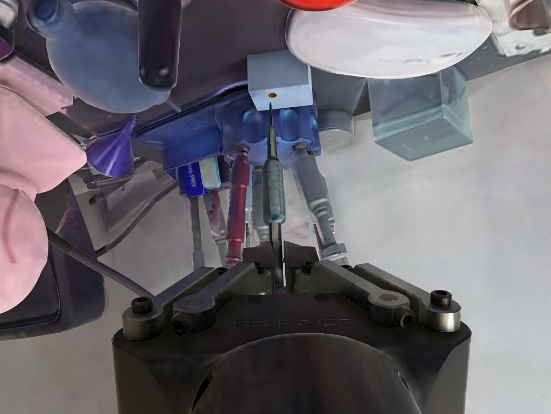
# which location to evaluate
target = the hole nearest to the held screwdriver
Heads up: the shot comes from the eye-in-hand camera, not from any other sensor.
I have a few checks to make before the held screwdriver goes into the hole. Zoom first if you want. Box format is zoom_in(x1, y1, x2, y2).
zoom_in(210, 60, 320, 170)
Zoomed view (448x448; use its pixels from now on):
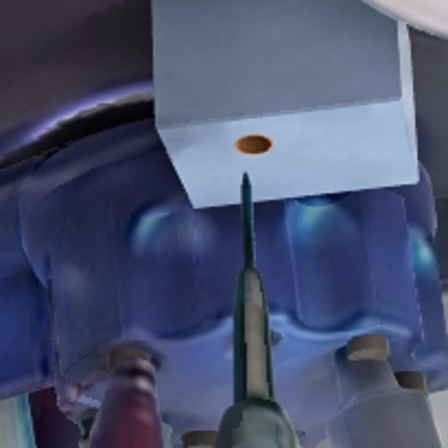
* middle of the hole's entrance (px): (254, 144)
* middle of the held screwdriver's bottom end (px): (245, 173)
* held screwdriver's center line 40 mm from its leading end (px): (256, 403)
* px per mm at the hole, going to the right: 6.7
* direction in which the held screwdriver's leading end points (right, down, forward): [-0.04, -0.88, 0.48]
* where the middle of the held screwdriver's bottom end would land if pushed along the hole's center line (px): (243, 117)
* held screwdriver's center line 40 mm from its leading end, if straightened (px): (256, 437)
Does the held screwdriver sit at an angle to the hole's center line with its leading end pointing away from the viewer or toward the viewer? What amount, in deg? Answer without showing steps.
away, 15°
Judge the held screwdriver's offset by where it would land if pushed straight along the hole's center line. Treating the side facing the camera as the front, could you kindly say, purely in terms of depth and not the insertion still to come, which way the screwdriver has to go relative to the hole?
Toward the back
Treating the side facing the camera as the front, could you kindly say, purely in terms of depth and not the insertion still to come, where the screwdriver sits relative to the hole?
In front of it
